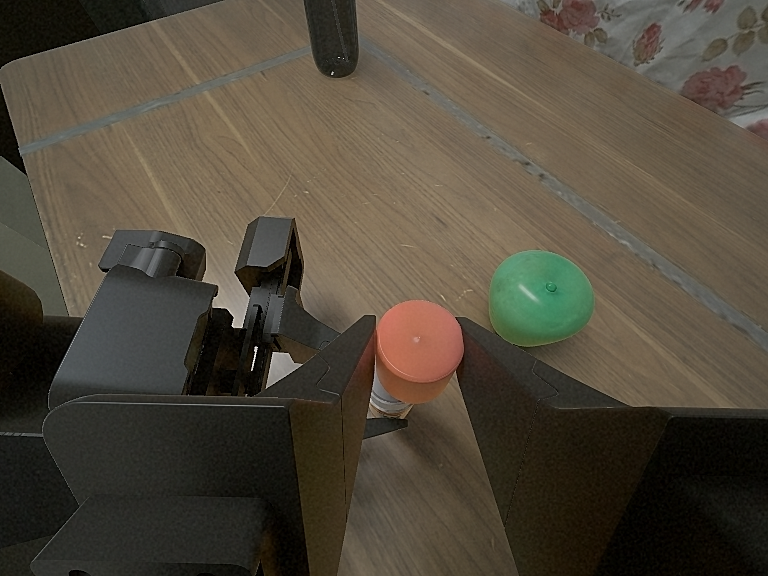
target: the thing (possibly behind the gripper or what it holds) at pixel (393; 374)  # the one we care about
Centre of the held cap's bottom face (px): (413, 364)
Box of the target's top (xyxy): [363, 345, 423, 405]
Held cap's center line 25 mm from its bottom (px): (420, 336)
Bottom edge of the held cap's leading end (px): (415, 403)
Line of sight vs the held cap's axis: 20°
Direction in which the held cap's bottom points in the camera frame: [-0.01, 0.54, 0.84]

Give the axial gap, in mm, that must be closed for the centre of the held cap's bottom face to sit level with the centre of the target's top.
Unclear from nearly end-on: probably 12 to 27 mm. A side view would help.
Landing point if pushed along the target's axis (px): (409, 375)
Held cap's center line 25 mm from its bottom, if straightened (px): (420, 344)

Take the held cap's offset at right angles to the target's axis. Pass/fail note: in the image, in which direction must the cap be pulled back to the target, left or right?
Left

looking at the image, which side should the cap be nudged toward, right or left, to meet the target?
left

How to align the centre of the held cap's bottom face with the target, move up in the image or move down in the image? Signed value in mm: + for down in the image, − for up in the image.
-0.4

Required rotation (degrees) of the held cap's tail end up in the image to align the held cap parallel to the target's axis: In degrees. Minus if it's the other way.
-6

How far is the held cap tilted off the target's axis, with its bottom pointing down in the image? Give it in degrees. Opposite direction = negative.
6

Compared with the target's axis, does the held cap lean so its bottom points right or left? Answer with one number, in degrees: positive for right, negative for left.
0
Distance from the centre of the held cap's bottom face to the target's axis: 6.6 mm
